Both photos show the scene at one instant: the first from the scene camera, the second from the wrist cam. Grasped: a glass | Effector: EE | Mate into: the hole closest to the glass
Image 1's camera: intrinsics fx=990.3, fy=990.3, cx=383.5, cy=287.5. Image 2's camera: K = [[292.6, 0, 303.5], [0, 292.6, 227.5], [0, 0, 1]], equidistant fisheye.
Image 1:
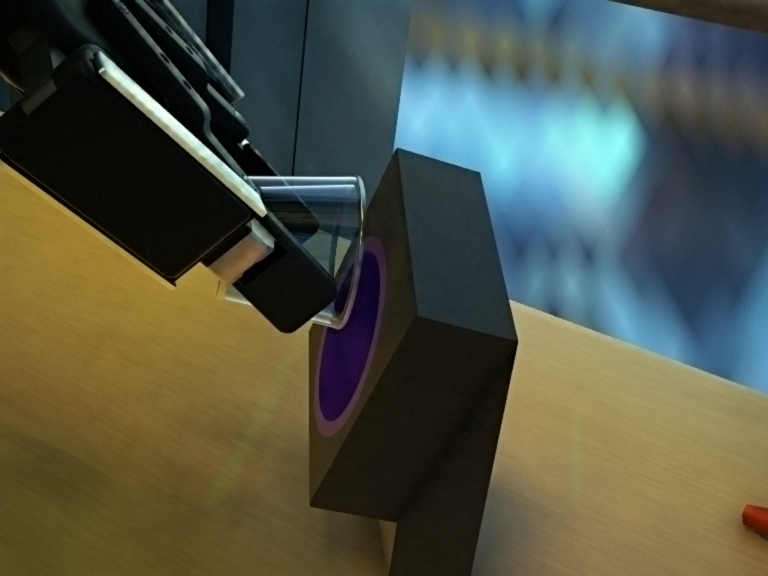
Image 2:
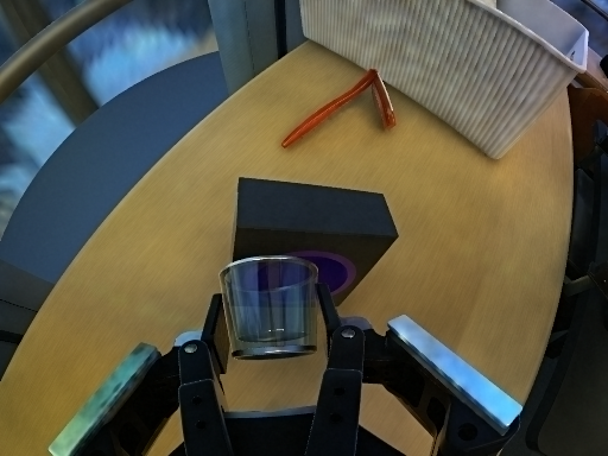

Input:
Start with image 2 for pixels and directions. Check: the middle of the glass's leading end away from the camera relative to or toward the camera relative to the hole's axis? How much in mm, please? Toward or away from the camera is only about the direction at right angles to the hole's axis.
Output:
20.4 mm toward
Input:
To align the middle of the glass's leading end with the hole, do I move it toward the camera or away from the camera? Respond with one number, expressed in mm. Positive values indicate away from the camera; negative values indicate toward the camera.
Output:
20.4
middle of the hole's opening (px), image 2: [300, 282]
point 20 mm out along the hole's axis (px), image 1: [286, 320]
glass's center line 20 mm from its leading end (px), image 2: [271, 314]
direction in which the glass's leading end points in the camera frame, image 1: [0.97, 0.11, 0.23]
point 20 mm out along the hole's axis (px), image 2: [304, 314]
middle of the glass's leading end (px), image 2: [268, 275]
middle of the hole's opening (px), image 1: [347, 335]
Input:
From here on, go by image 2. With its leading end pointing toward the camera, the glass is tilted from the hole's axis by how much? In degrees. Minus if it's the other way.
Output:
8.4
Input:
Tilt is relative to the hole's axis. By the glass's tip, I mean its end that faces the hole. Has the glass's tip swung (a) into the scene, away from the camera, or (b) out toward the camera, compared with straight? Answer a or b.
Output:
b
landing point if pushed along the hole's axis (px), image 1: [362, 256]
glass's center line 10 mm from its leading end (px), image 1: [317, 248]
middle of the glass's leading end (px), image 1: [348, 252]
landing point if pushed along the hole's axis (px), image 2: [268, 266]
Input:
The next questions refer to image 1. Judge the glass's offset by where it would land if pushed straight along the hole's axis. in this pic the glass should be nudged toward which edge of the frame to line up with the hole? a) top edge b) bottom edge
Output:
b
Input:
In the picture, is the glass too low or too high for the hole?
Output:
It's too high in the picture.
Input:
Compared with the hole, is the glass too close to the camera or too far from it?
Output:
Too far
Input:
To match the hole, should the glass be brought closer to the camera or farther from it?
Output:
Closer
